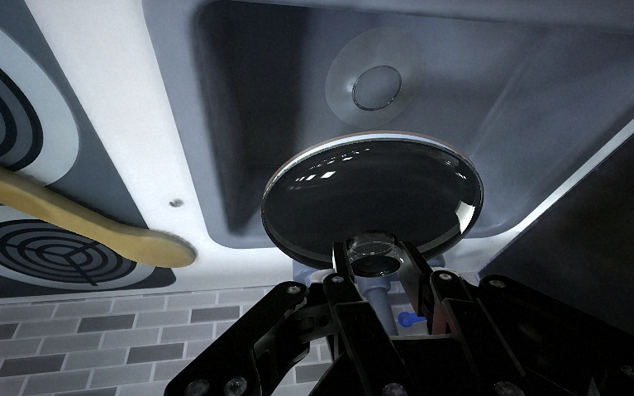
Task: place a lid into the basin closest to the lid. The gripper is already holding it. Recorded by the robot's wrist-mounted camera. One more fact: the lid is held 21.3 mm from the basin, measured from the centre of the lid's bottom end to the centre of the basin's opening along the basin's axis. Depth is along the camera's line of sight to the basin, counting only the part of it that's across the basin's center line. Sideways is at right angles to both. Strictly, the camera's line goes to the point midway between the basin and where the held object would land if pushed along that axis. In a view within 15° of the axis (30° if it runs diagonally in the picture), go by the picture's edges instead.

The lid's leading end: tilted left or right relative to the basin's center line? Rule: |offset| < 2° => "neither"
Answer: right
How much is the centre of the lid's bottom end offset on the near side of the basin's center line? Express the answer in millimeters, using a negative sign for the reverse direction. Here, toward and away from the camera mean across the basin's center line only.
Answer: -5
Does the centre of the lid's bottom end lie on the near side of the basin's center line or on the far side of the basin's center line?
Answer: far side
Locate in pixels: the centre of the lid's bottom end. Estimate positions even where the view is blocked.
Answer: (367, 212)
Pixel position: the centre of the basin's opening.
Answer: (411, 161)
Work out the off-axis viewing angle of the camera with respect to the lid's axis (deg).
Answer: 55.8°
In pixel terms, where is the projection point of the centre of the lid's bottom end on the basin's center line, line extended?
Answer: (423, 188)
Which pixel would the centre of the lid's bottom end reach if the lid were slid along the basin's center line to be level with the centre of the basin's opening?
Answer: (359, 185)
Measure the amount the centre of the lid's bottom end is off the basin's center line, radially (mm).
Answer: 35 mm
